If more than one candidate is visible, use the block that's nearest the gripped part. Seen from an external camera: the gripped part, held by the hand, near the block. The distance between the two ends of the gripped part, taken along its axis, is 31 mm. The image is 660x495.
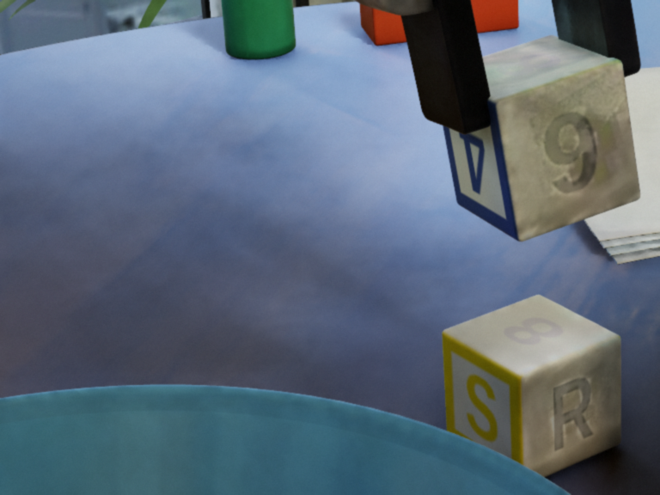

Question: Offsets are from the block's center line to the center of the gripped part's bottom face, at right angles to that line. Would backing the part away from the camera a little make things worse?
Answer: No
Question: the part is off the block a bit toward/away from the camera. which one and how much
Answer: toward, 7.0 mm
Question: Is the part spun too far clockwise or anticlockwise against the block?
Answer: clockwise
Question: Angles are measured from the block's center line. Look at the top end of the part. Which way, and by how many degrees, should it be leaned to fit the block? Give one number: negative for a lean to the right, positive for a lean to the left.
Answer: -7°
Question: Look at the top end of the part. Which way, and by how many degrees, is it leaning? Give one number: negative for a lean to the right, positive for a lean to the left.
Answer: +7°
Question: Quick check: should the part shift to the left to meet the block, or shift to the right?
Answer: It should shift to the left.
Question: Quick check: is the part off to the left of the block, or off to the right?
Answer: It's off to the right.
